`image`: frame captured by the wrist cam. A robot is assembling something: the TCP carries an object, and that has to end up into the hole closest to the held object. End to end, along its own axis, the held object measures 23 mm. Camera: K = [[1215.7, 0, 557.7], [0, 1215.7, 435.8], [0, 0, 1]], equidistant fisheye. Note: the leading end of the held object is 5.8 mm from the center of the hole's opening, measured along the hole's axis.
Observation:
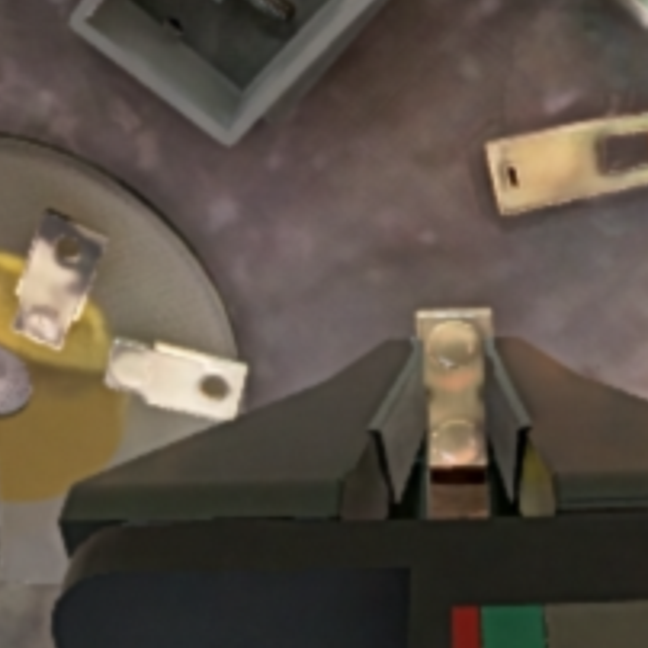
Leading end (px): (458, 464)
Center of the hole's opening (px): (458, 477)
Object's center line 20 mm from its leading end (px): (454, 337)
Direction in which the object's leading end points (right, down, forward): [-0.02, 0.84, 0.55]
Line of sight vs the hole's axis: 55 deg
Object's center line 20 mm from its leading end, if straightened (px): (459, 336)
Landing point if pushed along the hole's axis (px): (458, 499)
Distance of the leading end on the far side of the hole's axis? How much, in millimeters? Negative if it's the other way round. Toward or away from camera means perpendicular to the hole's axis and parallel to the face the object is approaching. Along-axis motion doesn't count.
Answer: -5.3
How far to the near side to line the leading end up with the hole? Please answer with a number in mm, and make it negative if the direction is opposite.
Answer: -5.3
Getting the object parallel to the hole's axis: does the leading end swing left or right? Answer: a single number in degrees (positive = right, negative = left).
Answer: -2
